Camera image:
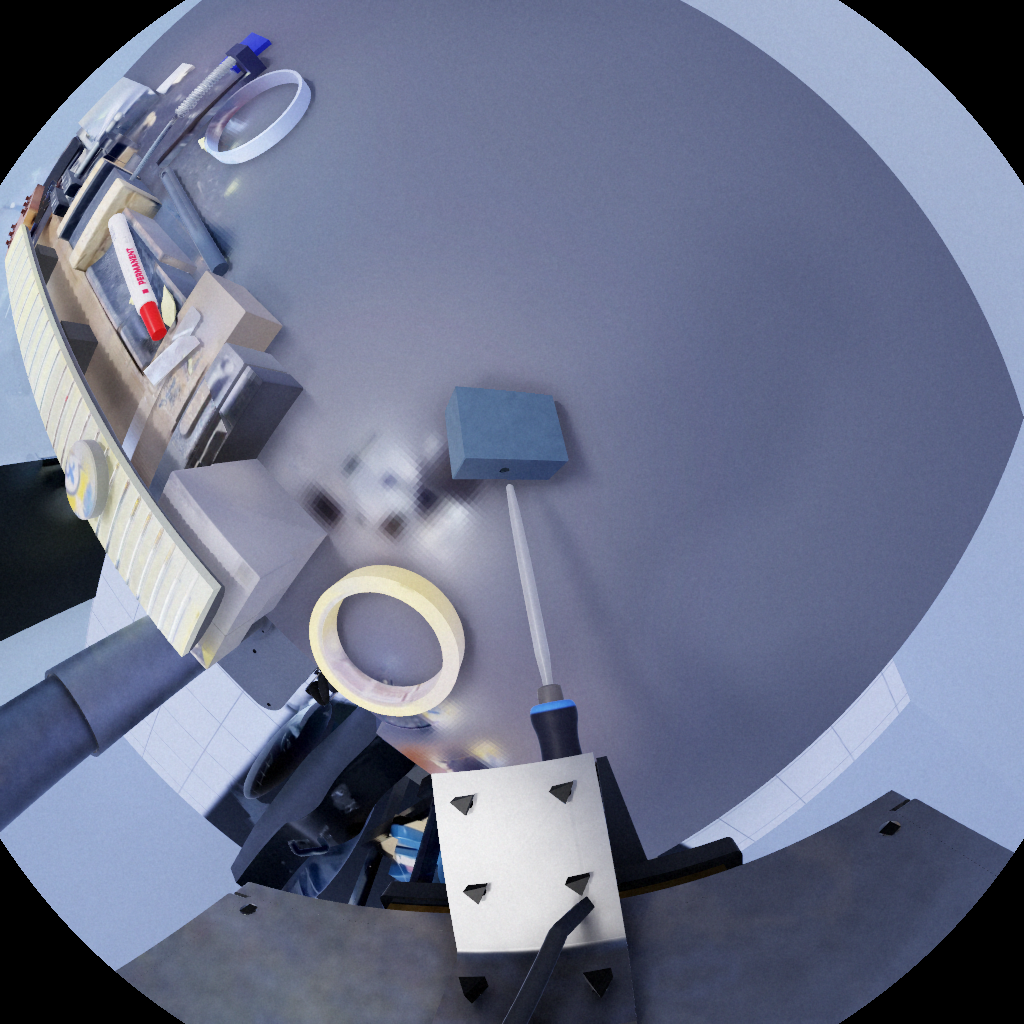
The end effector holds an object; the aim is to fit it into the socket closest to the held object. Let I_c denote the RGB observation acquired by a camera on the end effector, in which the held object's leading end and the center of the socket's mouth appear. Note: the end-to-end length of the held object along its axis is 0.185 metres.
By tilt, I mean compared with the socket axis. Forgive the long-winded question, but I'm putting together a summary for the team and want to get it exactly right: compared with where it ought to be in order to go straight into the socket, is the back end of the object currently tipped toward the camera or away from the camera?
Toward
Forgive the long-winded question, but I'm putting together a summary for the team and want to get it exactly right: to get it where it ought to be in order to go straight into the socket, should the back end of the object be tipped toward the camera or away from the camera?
Away
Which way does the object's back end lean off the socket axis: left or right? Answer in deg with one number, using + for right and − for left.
1
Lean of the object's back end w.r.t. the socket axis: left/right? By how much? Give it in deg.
1° right
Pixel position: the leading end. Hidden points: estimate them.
(509, 486)
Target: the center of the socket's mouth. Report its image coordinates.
(505, 470)
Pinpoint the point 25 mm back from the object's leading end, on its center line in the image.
(518, 532)
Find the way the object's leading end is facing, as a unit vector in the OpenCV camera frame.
[-0.17, -0.86, 0.48]
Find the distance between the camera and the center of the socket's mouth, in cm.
20.3 cm
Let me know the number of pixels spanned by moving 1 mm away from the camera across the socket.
0.9
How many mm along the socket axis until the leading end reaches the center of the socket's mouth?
8.8 mm
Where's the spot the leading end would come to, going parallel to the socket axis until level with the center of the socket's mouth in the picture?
(506, 469)
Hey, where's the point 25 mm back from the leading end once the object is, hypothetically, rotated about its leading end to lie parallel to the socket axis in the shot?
(518, 536)
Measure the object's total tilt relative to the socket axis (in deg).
10
